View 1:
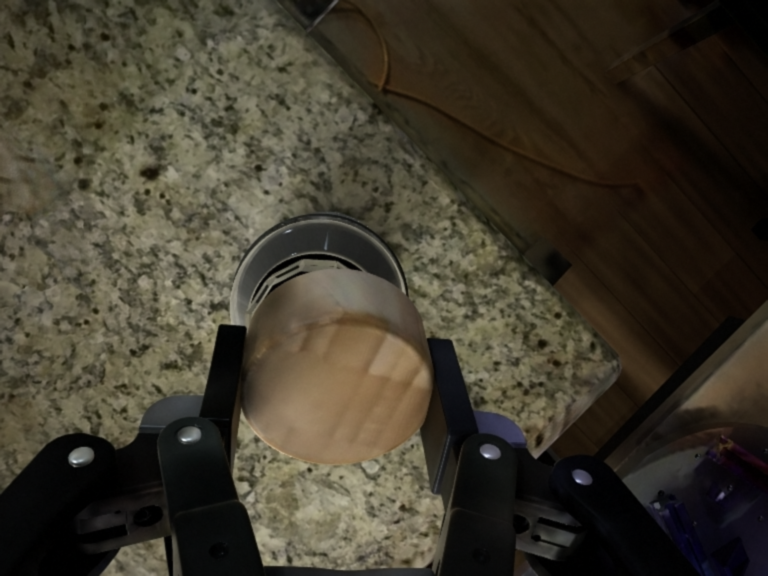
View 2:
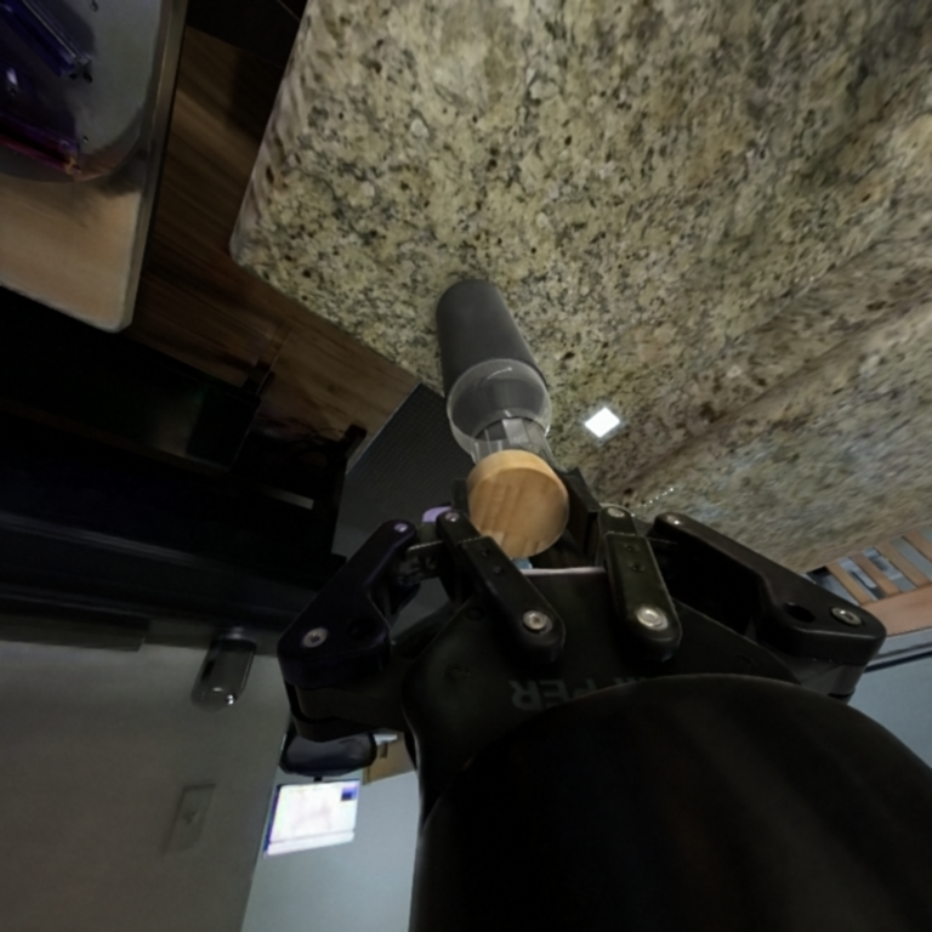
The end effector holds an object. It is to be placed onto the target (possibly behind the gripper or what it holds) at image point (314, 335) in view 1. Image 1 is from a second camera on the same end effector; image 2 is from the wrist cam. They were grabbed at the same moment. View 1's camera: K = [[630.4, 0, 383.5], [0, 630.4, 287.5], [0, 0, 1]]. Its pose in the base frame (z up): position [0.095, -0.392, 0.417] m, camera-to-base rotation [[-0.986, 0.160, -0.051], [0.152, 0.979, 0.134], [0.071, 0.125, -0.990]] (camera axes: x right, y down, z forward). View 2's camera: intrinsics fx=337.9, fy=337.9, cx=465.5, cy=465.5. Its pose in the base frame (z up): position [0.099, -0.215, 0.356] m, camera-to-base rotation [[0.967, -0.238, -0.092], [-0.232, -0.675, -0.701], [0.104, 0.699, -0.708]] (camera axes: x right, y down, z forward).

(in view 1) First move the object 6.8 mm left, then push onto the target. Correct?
No. Tilt the object's rear end 25 deg toward the top of the picture, pivoting on its leading end. Then make that move, and push it straight on.
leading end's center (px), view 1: x=337, y=343
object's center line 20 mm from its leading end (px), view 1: x=338, y=391
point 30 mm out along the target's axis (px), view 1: x=310, y=358
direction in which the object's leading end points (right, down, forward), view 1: [-0.08, -0.54, 0.84]
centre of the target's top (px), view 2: x=516, y=470
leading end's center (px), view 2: x=509, y=494
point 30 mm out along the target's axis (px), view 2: x=529, y=514
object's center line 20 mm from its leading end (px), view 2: x=517, y=511
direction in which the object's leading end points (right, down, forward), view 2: [-0.04, -0.33, 0.94]
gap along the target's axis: 15.3 mm
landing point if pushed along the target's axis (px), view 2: x=504, y=473
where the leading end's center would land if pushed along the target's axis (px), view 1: x=337, y=332
